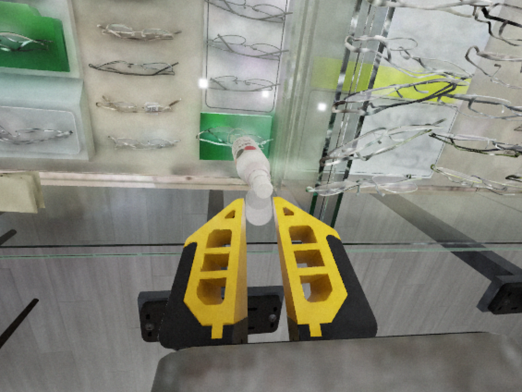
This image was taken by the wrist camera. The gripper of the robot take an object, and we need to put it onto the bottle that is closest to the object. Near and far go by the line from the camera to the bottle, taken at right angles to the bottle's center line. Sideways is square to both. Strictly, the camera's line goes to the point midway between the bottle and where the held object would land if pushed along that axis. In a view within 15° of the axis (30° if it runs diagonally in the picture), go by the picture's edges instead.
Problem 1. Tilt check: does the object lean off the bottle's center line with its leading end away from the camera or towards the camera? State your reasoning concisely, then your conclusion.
If it were straight, the object would be seen about 29° from end-on
It's seen about 20° from end-on
Its tail end leans 29 - 20 = 9° towards the camera, so its leading end points away from the camera
So: away

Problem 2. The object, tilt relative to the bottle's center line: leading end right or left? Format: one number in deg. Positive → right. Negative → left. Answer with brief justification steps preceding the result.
Leading end at [258, 198]
20 mm back along its center line: [258, 210]
If it were straight, that would be at [263, 214]
The difference has a component of 3.5 px left
At about 1.72 px/mm, that's 3.5 / 1.72 = 2.0 mm
Its tail end leans asin(2.0 / 20) = 6° that way, so its leading end points right
So: 6

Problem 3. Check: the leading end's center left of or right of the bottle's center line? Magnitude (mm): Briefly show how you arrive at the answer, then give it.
Leading end at [258, 198], bottle at [264, 191]
Gap along the axis ≈ 5.7 mm
Pushed straight on, it lands at [256, 194]
Its miss has a component of 8.3 px left
Scale that way ≈ 1.46 px/mm
Offset = 8.3 / 1.46 = 5.7 mm
So: 5.7 mm left

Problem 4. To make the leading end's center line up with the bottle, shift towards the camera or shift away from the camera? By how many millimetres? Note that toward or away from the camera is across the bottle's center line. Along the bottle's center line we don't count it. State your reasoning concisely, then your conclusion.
Leading end at [258, 198], bottle at [264, 191]
Gap along the axis ≈ 5.7 mm
Pushed straight on, it lands at [256, 194]
Its miss has a component of 0.3 px away from the camera
Scale that way ≈ 1.29 px/mm
Offset = 0.3 / 1.29 = 0.2 mm
So: 0.2 mm towards
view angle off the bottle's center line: 28°
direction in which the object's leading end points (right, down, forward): [0.02, -0.25, 0.97]
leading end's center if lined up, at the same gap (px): [266, 194]
